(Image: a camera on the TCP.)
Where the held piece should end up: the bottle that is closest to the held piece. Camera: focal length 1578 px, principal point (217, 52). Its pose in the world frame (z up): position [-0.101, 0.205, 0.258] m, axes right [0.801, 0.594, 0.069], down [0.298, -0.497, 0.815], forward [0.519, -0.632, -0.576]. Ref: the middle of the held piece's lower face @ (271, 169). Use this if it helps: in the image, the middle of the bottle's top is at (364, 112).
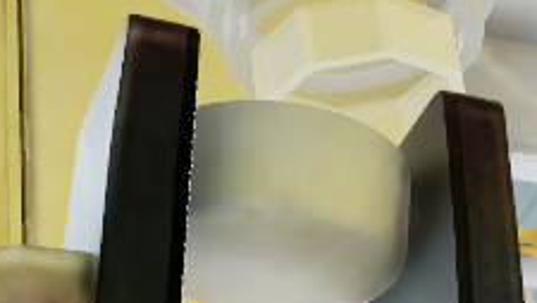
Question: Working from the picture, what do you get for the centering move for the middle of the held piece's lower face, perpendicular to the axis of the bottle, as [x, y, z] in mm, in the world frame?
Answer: [8.7, 5.6, 0.0]
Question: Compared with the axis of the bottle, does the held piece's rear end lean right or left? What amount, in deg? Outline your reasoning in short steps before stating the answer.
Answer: Leading end at (271, 169)
10 mm back along its center line: (264, 258)
If it were straight, that would be at (280, 256)
The difference has a component of 16.3 px left
At about 10.15 px/mm, that's 16.3 / 10.15 = 1.6 mm
Its rear end leans asin(1.6 / 10) = 9° that way, so its leading end points right
=> left, 9°
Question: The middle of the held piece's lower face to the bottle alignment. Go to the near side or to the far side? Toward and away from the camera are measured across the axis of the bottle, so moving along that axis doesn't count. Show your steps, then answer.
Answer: Leading end at (271, 169), bottle at (364, 112)
Gap along the axis ≈ 6.6 mm
Pushed straight on, it lands at (266, 114)
Its miss has a component of 9.8 px to the near side
Scale that way ≈ 5.14 px/mm
Offset = 9.8 / 5.14 = 1.9 mm
=> far side
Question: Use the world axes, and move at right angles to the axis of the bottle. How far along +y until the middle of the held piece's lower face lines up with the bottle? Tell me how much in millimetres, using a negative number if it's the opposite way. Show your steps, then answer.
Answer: Move right ≈ 10.2 mm, along [0.73, 0.69, 0.00]
Move to the far side ≈ 1.9 mm, along [0.69, -0.73, 0.00]
y: 10.2 × 0.69 + 1.9 × -0.73 = 5.7 mm
=> 5.7
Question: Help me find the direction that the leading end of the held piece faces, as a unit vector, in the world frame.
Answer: [0.10, 0.13, -0.99]
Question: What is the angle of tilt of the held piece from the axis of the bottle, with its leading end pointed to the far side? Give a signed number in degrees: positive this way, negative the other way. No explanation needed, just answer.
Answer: -2
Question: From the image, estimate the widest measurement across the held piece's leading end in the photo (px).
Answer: 276 px
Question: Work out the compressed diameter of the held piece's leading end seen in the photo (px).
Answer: 132 px
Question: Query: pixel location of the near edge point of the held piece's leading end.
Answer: (258, 97)
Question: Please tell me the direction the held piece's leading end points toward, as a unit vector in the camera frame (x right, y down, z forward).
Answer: [0.09, -0.84, 0.54]
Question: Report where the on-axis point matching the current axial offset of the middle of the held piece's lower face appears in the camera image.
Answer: (372, 166)
